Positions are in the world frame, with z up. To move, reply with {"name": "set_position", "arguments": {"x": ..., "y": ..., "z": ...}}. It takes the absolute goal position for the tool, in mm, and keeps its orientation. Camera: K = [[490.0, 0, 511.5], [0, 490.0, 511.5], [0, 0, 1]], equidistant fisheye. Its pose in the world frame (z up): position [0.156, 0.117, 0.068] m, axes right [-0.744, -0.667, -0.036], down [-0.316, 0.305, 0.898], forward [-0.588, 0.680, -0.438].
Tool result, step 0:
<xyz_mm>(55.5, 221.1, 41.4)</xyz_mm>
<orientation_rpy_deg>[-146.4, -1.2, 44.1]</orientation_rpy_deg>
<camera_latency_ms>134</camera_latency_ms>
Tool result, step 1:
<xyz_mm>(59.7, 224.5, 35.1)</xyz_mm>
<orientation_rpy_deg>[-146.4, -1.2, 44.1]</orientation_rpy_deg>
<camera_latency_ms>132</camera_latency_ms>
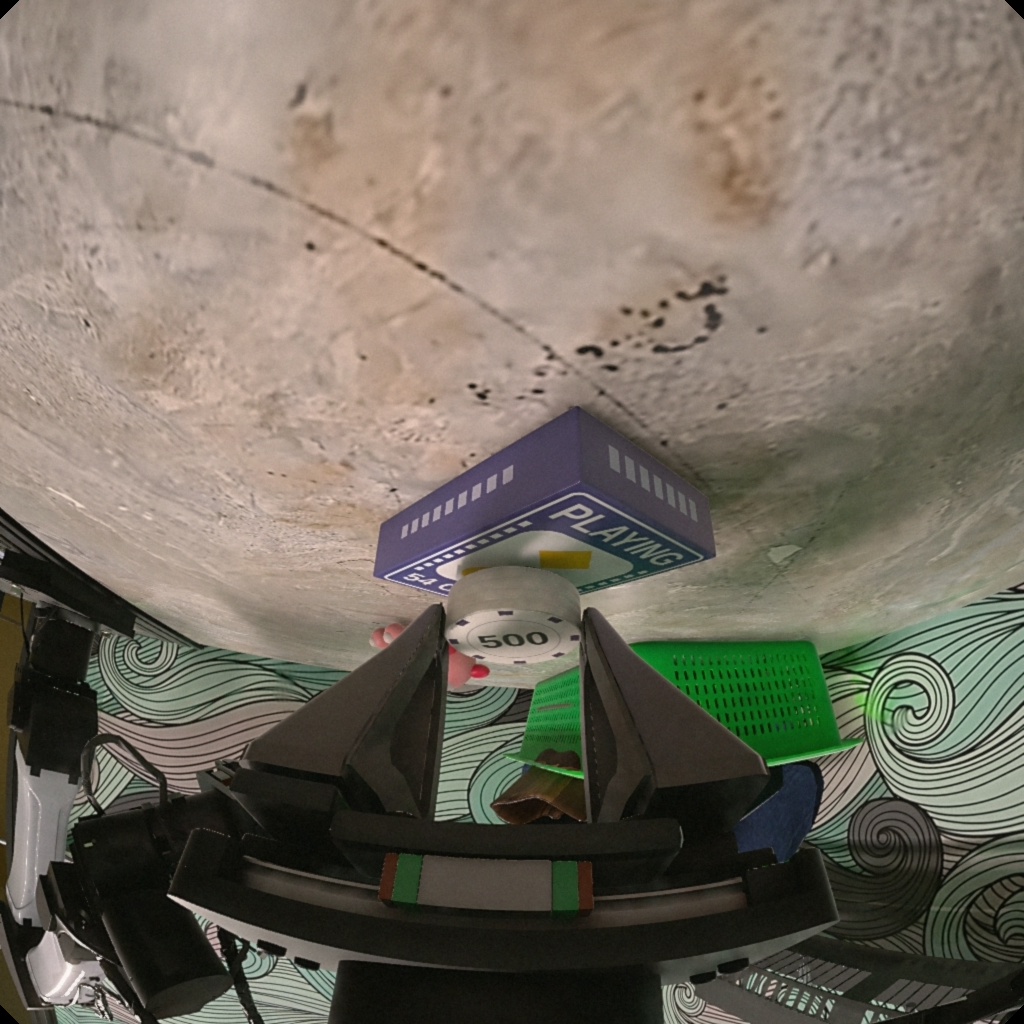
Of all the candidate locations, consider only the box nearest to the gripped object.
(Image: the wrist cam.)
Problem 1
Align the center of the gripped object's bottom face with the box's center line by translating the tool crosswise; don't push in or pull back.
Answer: {"name": "set_position", "arguments": {"x": 60.7, "y": 215.5, "z": 35.1}}

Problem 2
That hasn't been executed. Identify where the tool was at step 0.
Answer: (55.5, 221.1, 41.4)

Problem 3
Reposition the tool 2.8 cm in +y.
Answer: {"name": "set_position", "arguments": {"x": 59.7, "y": 252.5, "z": 35.1}}
